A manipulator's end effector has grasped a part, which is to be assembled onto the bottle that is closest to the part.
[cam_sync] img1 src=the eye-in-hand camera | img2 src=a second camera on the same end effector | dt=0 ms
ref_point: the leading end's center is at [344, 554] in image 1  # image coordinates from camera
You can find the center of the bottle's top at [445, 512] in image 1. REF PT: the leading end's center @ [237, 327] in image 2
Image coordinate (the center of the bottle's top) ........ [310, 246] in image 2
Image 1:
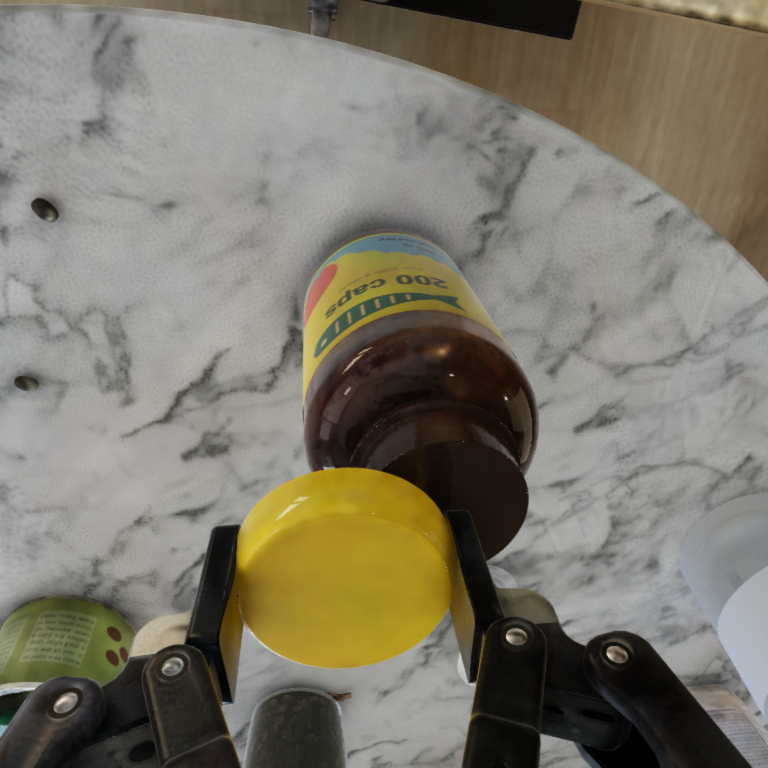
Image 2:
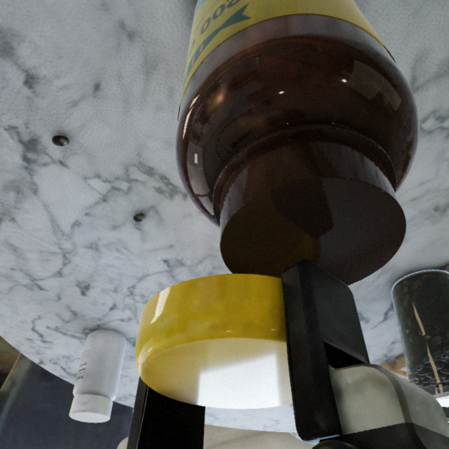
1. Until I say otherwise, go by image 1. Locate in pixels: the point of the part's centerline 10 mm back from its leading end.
[345, 582]
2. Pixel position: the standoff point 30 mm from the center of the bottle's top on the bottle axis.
[468, 593]
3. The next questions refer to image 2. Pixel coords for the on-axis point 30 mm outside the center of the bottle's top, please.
[331, 355]
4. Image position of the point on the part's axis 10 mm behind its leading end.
[238, 361]
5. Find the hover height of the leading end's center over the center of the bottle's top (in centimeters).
1.2
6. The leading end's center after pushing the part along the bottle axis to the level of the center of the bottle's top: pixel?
[237, 291]
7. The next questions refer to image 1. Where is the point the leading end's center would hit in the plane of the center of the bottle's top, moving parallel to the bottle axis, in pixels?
[341, 522]
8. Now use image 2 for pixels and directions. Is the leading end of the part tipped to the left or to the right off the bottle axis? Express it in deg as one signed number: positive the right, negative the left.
1
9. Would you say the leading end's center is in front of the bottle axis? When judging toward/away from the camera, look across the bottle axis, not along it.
No
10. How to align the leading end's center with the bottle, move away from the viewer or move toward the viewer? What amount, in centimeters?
1.9 cm toward
